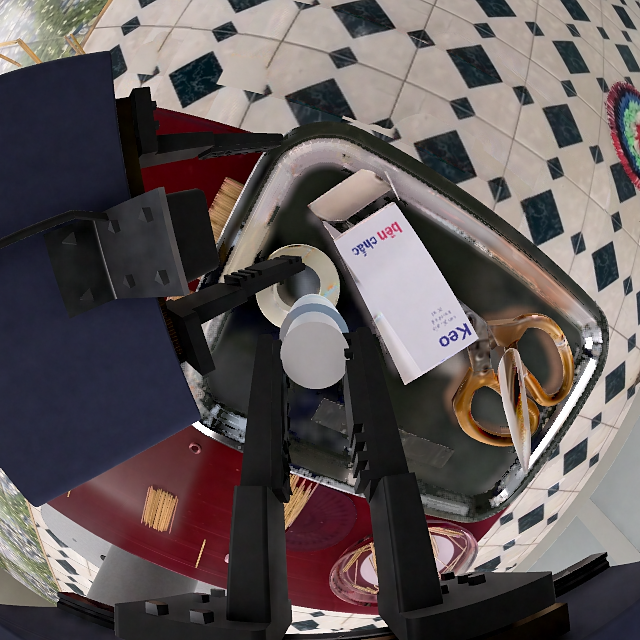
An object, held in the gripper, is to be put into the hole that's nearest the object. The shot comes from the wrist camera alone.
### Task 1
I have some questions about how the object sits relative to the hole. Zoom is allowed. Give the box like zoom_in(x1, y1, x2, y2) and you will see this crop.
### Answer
zoom_in(200, 230, 380, 410)
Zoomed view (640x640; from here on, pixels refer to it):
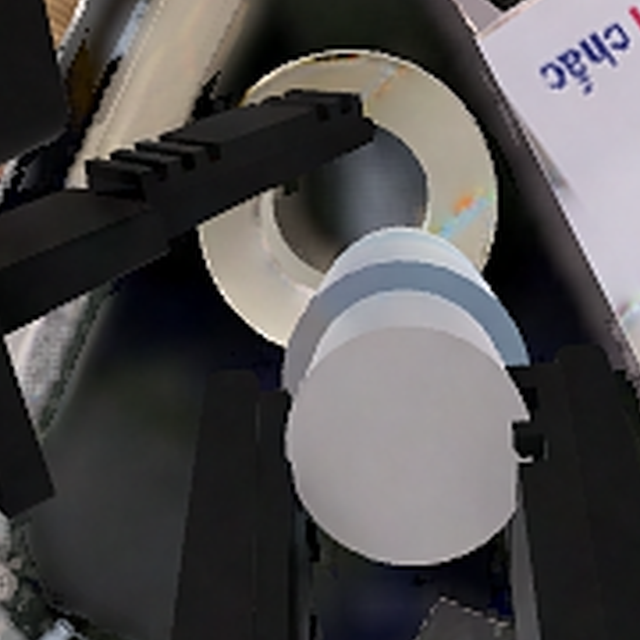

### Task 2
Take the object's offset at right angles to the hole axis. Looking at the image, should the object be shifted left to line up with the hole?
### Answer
Yes

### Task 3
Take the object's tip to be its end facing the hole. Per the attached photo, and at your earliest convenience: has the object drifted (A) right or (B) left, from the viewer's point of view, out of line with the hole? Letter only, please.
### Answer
A

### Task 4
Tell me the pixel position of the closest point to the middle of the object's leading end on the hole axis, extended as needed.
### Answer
[339, 226]

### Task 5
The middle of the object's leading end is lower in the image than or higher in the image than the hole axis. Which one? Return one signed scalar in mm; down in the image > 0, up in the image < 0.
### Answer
10.7

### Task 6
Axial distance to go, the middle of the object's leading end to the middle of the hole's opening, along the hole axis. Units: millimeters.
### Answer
Unclear when looking along the axis: probably 13 to 32 mm. A look from the side would settle it.

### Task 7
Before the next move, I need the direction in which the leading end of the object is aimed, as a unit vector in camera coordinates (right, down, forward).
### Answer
[-0.02, -0.13, 0.99]

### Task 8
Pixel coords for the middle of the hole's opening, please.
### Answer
[345, 208]

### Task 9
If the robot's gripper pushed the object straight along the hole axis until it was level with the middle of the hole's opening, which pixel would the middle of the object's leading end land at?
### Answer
[402, 275]

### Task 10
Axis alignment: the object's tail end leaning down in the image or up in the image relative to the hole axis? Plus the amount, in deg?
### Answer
up, 5.4 degrees

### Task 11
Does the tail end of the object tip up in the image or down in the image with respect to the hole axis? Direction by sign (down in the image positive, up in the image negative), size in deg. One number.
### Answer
-5.4

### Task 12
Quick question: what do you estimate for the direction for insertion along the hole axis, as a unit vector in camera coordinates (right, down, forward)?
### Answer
[-0.03, -0.22, 0.97]

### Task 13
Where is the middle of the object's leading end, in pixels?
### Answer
[403, 302]

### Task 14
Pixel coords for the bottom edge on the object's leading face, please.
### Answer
[403, 377]

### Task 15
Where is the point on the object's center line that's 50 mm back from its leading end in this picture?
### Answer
[405, 360]
